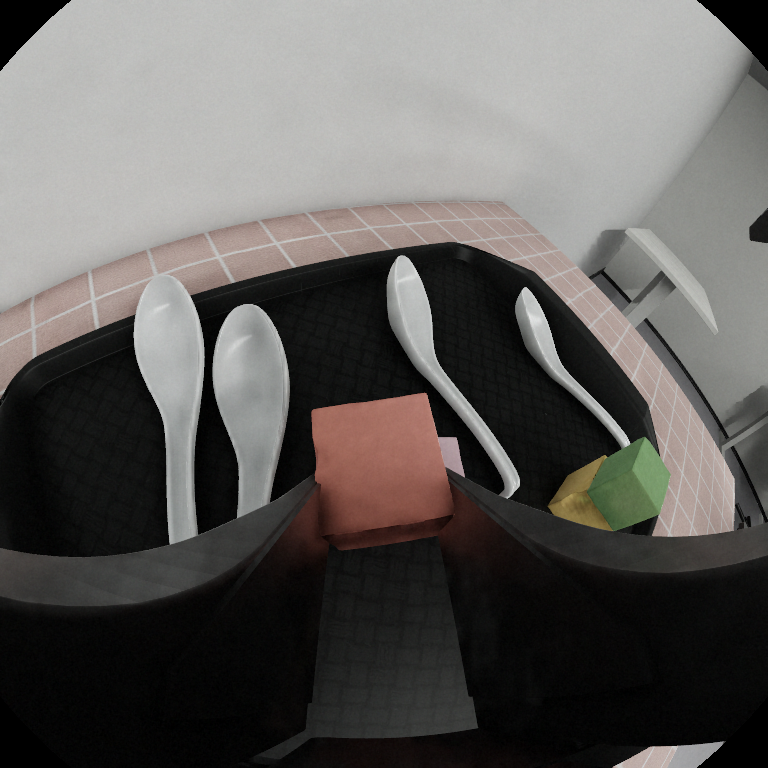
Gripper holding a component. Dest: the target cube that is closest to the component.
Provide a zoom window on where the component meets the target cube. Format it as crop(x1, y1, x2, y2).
crop(90, 340, 490, 740)
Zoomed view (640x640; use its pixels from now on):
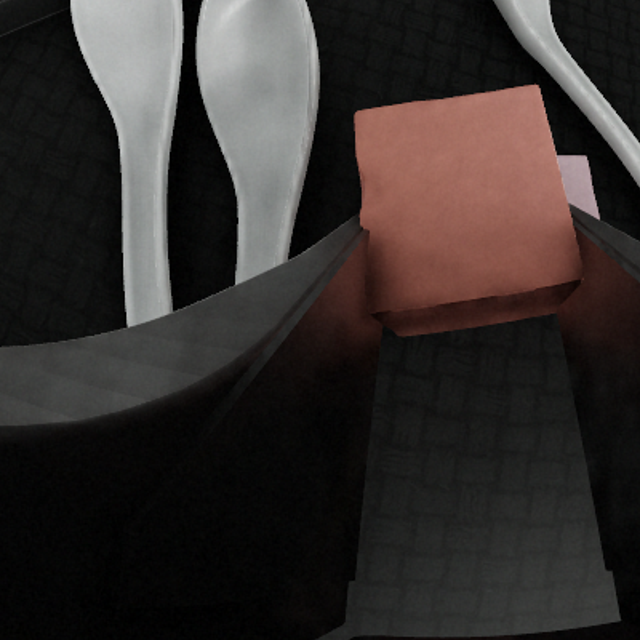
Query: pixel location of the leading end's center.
[467, 244]
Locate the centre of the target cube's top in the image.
[541, 213]
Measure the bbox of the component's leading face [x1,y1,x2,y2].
[382, 156, 561, 337]
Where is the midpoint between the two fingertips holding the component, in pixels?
[465, 217]
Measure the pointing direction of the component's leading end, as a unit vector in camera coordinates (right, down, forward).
[0.03, 0.56, 0.83]
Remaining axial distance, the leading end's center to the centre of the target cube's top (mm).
9 mm
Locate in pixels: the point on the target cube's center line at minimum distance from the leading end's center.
[557, 201]
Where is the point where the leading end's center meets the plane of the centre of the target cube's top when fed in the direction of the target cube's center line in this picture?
[454, 254]
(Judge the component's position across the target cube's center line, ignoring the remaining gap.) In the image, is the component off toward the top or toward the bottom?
Bottom
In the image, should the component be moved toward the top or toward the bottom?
Top
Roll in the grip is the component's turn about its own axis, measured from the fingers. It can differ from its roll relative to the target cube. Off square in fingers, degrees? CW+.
-7°
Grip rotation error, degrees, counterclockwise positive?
+7°
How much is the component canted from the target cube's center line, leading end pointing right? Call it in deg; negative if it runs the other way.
20
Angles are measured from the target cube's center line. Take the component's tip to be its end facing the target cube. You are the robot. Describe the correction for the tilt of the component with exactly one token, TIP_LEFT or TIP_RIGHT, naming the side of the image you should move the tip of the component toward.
TIP_LEFT
